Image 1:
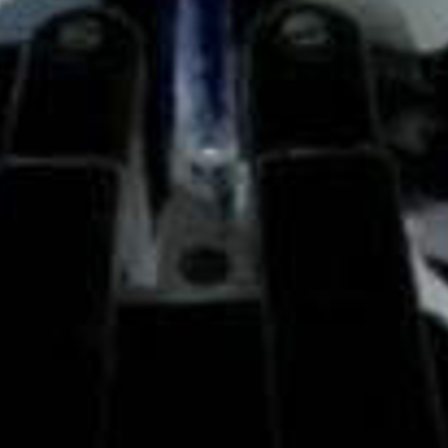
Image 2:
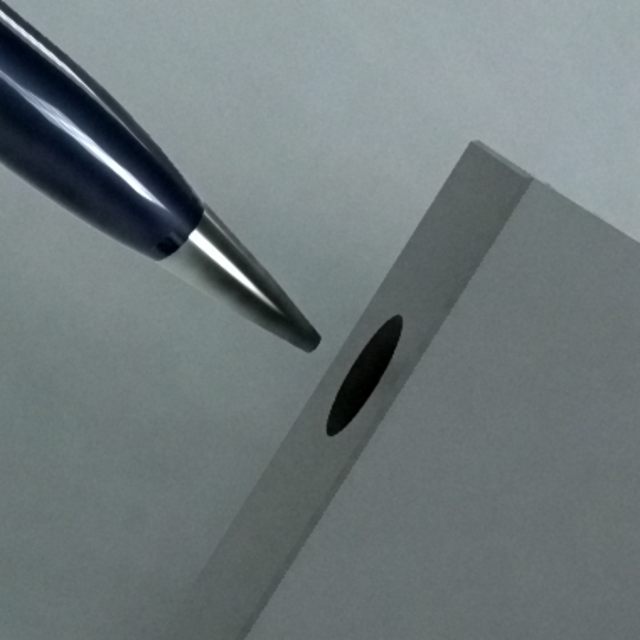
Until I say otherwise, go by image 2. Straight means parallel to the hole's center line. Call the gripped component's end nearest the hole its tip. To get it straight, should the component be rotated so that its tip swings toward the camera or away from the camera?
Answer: Toward the camera

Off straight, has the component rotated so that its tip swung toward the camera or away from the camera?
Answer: Away from the camera

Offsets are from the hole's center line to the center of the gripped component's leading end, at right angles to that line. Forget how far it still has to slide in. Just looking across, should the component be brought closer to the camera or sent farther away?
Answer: closer

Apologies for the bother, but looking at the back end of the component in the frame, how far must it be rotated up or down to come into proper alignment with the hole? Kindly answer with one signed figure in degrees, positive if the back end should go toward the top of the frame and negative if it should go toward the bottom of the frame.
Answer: -8°

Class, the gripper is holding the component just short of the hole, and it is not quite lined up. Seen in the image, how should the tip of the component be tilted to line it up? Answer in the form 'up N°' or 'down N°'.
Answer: up 8°
